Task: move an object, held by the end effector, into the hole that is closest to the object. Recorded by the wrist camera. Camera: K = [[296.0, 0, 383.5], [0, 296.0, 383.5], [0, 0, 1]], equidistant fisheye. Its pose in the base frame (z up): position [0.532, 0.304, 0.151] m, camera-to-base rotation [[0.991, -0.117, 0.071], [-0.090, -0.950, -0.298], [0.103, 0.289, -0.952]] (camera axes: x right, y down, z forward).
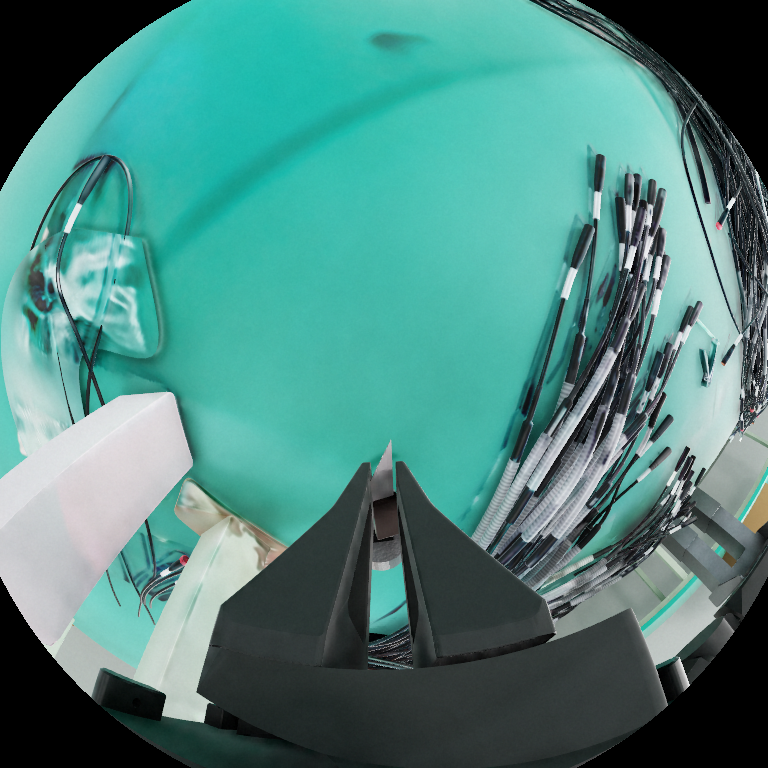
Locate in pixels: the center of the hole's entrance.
(379, 535)
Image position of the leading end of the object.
(387, 534)
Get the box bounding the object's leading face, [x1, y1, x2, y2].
[375, 527, 399, 541]
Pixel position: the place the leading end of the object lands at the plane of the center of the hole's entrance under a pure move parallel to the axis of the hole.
(387, 535)
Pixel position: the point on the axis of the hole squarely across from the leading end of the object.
(379, 534)
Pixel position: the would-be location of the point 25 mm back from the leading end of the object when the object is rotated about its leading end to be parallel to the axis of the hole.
(385, 512)
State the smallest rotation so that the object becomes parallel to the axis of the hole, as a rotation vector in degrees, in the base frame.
[5, 0, 0]
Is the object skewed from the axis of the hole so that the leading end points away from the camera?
No
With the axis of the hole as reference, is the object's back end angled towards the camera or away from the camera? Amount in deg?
5° away
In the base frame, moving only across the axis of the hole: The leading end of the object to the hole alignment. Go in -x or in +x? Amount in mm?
3.7 mm -x
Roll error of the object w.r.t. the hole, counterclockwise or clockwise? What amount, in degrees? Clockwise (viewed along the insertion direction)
11° counterclockwise
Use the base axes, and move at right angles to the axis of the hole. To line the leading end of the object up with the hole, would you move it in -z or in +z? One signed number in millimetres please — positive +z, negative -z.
-0.4
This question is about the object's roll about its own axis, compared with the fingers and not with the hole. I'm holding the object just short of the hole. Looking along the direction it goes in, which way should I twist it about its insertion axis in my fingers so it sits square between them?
Clockwise
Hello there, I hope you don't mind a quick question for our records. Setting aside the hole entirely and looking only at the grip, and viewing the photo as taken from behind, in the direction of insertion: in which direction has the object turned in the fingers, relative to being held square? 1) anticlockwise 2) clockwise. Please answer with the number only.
1
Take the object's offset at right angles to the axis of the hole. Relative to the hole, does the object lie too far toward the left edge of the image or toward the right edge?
It lies too far toward the right edge.
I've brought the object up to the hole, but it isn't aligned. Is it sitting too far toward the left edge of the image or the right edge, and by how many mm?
The right edge, 3.7 mm
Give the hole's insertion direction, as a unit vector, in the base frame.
[0.00, -0.92, -0.39]
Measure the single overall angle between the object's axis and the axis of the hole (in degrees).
5
